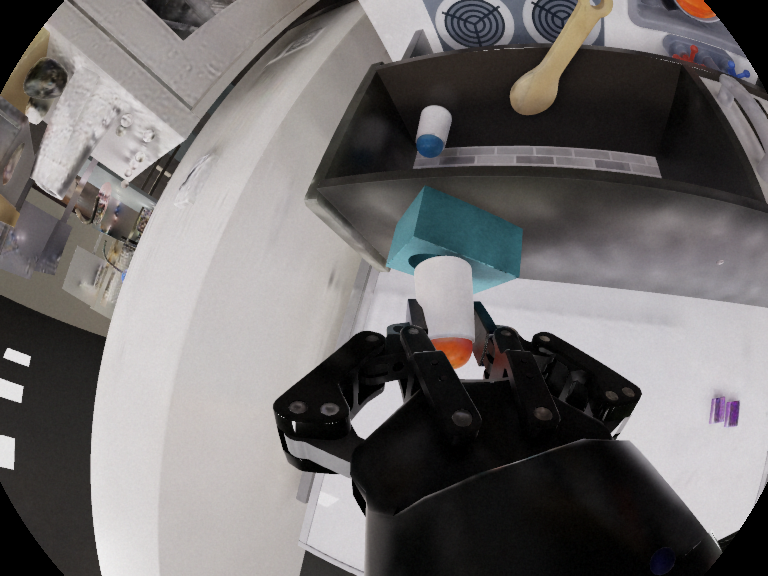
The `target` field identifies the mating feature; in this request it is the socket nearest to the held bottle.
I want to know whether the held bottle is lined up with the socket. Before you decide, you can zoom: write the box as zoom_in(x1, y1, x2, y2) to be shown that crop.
zoom_in(360, 230, 530, 400)
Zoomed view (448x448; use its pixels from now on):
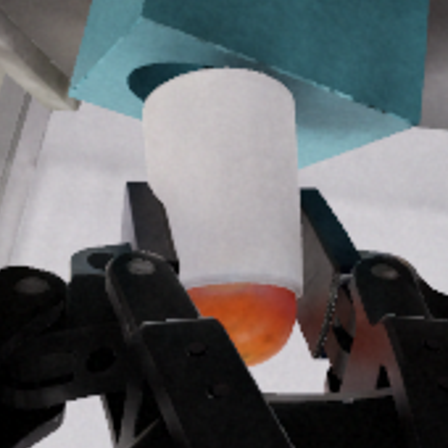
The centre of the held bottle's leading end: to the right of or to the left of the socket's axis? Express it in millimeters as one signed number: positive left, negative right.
-4.2
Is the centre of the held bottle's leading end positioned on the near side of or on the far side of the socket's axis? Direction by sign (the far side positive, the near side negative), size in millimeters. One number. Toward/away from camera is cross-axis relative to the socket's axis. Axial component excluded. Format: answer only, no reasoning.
-11.6
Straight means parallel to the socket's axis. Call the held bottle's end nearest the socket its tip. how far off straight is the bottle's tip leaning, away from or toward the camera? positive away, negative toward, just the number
+9°
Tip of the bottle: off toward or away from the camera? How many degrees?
Away, 9°
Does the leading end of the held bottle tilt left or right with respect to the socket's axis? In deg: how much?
13 deg left
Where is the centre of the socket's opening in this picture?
(201, 96)
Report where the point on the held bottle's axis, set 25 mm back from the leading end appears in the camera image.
(224, 207)
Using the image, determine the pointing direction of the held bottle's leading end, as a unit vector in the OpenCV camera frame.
[0.03, -0.90, 0.44]
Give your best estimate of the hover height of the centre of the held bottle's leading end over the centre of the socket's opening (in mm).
5.9
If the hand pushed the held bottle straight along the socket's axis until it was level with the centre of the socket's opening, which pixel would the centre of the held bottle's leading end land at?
(222, 81)
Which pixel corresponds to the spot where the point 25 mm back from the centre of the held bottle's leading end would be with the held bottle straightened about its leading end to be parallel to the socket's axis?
(197, 210)
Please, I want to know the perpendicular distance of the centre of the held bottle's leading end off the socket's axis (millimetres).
12.3
